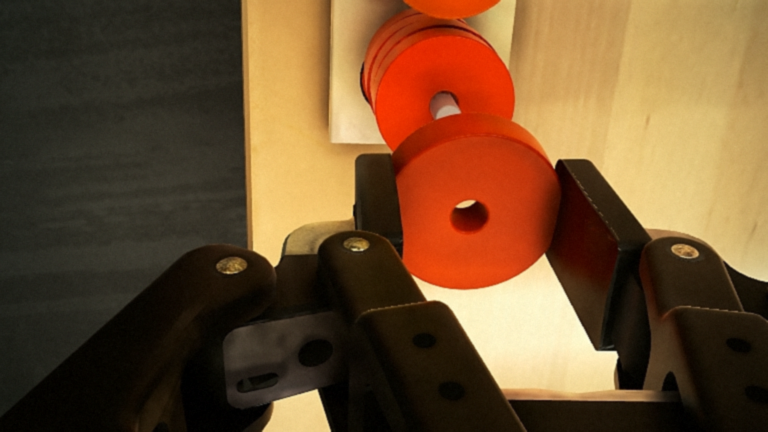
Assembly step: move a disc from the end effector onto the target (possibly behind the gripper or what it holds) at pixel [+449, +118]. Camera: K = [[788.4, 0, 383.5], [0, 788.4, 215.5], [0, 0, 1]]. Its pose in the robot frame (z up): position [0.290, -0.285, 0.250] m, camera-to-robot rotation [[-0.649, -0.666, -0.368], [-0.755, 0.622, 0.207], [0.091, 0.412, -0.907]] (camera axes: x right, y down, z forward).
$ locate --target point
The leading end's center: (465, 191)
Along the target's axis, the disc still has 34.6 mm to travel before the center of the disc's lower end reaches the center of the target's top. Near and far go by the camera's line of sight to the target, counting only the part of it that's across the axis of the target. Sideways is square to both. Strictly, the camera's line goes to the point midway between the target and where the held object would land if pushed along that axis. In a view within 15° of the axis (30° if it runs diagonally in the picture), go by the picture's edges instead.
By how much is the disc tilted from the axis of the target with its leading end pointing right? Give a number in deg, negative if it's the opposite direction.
5
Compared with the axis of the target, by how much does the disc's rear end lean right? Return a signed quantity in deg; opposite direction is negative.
-5
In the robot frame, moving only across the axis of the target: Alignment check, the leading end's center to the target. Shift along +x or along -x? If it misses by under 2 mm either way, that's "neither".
+x
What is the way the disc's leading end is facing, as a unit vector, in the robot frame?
[0.07, -0.10, -0.99]
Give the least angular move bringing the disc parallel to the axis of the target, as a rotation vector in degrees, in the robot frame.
[6, 4, 0]
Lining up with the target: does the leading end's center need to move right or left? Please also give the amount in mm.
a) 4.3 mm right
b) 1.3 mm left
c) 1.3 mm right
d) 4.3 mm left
a
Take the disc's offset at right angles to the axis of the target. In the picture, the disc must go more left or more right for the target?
More right
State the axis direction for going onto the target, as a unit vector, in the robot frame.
[0.00, 0.00, -1.00]
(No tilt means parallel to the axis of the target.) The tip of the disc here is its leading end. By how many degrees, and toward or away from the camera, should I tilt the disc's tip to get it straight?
5 degrees, away from the camera.
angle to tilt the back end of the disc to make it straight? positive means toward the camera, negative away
+5°
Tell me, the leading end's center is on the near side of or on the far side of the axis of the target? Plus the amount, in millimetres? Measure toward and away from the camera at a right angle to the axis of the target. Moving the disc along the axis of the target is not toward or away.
3.8 mm to the far side
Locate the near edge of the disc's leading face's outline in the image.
(427, 121)
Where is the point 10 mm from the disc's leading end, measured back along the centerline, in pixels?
(472, 216)
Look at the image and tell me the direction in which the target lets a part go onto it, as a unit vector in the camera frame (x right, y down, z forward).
[-0.09, -0.41, 0.91]
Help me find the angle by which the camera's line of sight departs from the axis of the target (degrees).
20
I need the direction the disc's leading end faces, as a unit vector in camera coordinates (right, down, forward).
[-0.06, -0.52, 0.85]
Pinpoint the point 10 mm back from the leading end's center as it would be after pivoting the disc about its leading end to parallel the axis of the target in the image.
(474, 211)
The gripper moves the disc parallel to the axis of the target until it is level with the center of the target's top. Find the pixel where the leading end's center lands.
(440, 139)
